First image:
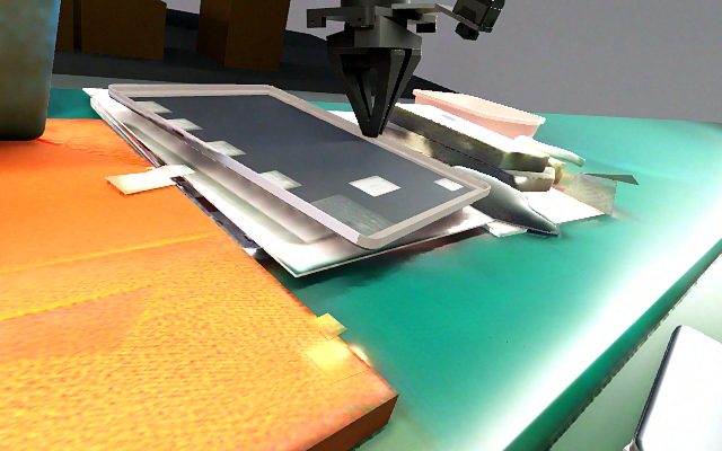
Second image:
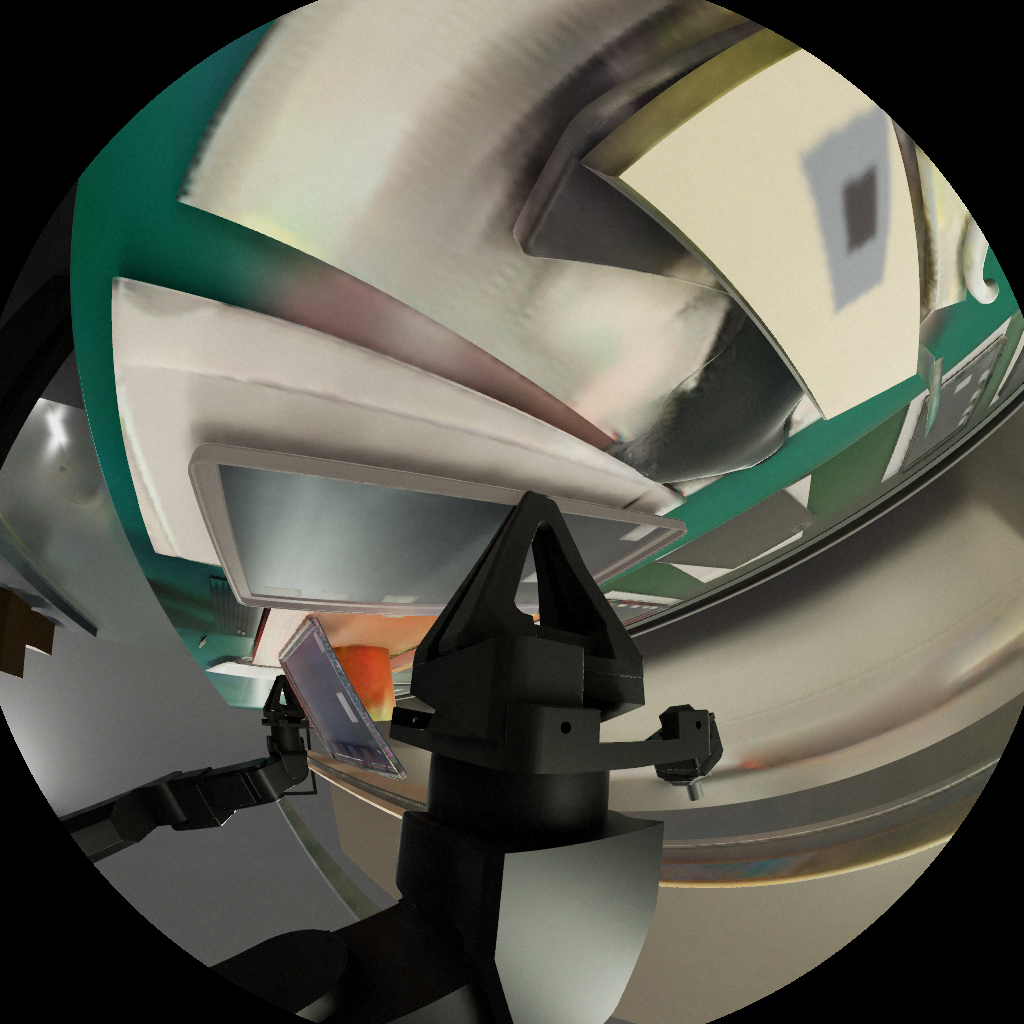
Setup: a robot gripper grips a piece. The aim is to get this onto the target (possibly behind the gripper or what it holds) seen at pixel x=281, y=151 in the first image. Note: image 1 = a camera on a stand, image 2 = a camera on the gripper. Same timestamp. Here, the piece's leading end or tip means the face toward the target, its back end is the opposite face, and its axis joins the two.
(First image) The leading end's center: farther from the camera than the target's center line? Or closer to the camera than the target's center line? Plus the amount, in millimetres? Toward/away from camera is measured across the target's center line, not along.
25.5 mm closer
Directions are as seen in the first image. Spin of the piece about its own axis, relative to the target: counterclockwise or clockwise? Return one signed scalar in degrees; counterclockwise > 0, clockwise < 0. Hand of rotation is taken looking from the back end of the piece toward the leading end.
+8.5
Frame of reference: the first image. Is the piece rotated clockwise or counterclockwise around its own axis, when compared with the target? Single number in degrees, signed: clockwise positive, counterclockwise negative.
-8.5
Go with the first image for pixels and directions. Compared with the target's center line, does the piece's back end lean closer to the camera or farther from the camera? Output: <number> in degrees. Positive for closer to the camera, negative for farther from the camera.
+0.6
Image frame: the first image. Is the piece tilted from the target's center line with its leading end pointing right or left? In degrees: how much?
0.3° right
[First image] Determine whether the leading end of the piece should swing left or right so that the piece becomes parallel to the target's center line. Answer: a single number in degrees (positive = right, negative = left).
-0.3
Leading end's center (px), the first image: [301, 146]
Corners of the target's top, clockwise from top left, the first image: [82, 87], [274, 97], [497, 220], [300, 279]
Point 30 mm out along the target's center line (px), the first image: [288, 116]
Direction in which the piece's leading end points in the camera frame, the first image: [-0.24, 0.86, 0.44]
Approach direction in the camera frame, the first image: [-0.25, 0.87, 0.43]
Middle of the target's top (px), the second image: [403, 528]
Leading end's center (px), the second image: [445, 564]
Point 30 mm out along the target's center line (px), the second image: [406, 579]
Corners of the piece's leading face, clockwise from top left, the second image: [192, 437], [687, 519], [542, 604], [240, 593]
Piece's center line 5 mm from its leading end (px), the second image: [446, 572]
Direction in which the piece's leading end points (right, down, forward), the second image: [-0.17, -0.87, 0.47]
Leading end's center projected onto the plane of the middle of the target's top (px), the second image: [443, 540]
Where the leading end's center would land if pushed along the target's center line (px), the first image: [297, 165]
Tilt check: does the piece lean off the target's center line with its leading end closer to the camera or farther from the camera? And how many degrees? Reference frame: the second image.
0.7° closer
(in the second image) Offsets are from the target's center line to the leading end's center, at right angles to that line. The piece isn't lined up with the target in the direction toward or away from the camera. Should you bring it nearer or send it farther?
Nearer
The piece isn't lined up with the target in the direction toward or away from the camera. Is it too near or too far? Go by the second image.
Too far
